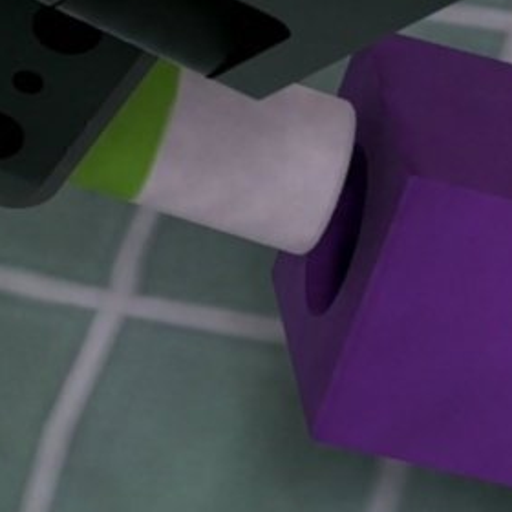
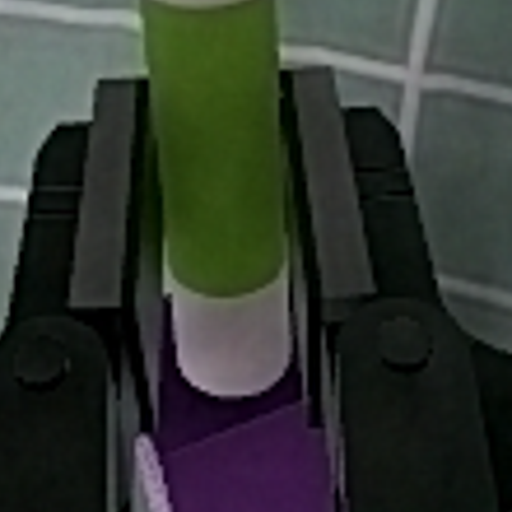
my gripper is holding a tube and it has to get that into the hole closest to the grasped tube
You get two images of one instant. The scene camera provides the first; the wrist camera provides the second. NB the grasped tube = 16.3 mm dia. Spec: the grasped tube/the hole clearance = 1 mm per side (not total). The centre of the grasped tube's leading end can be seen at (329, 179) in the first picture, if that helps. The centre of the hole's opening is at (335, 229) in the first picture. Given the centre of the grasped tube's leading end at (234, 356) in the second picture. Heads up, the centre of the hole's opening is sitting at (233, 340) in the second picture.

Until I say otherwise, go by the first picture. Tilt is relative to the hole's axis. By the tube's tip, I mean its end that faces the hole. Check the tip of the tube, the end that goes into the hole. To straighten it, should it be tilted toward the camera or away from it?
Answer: Away from it

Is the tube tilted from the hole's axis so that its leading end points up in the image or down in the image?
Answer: Down

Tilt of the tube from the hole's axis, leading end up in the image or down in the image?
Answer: Down

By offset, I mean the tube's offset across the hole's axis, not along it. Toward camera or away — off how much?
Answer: 4 mm toward the camera.

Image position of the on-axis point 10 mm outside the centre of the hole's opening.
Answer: (243, 207)

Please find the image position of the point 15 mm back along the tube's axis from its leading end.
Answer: (189, 134)

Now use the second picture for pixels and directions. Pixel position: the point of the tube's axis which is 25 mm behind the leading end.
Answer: (224, 219)

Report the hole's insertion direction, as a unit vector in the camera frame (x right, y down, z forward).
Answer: [0.15, 0.88, 0.46]

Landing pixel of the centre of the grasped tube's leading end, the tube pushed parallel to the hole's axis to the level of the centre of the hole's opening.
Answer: (237, 371)

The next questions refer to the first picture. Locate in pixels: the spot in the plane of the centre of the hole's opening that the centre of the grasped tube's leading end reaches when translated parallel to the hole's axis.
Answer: (357, 186)

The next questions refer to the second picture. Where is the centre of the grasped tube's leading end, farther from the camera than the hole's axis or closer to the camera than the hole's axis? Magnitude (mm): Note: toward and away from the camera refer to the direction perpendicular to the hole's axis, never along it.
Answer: 6 mm closer

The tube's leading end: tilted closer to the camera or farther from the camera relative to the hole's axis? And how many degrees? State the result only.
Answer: 1° farther

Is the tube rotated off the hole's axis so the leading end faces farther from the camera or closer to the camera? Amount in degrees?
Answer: 1° farther
